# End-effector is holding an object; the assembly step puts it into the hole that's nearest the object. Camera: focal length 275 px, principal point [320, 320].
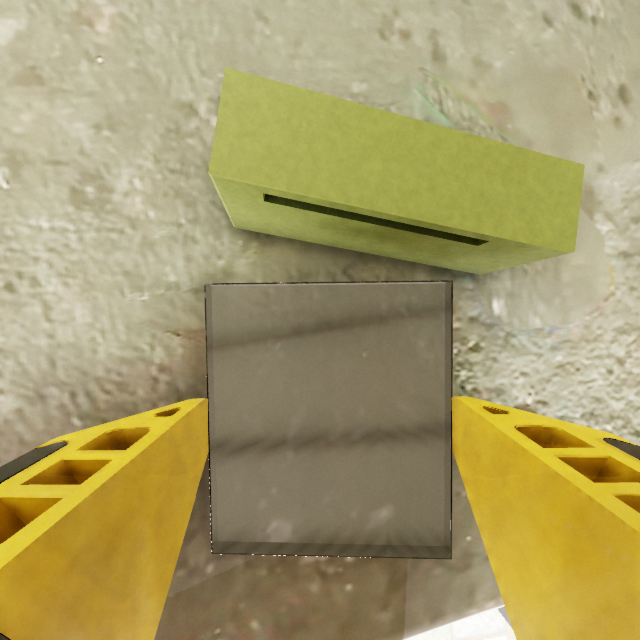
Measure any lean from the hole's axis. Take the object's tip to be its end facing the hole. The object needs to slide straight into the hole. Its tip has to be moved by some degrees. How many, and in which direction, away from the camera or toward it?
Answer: 4 degrees, away from the camera.
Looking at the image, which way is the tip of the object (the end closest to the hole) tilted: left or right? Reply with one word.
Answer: left
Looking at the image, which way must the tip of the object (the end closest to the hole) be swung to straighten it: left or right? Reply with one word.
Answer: right
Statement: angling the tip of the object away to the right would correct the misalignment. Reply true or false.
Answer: true
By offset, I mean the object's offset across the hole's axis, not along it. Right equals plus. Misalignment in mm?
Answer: -15 mm
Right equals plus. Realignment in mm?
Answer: 15 mm
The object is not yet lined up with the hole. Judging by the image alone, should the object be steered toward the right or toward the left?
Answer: Toward the right
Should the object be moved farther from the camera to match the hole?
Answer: Yes
